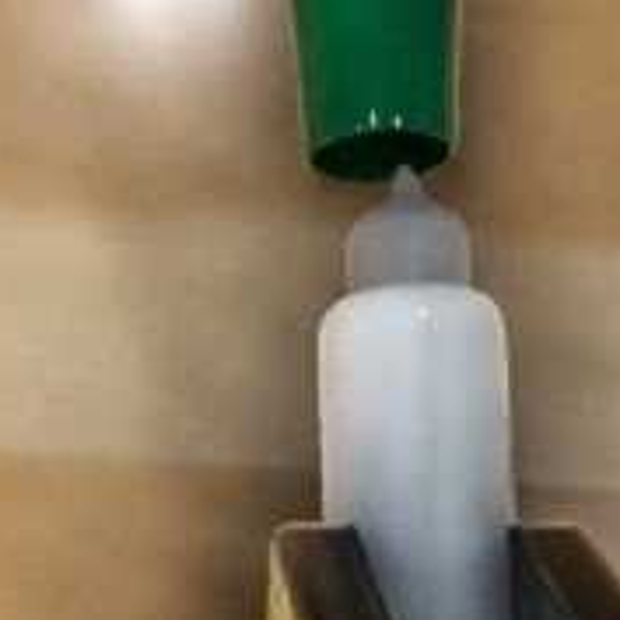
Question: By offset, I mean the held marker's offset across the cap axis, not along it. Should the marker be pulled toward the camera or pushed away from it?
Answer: pushed
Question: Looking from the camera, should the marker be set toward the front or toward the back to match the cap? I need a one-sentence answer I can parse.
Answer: It should be set toward the back.
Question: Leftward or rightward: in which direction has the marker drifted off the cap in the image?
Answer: Rightward
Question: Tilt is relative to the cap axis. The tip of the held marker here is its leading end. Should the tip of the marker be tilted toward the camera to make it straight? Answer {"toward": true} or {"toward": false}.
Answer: {"toward": true}
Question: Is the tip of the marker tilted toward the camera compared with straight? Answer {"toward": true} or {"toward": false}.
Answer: {"toward": false}
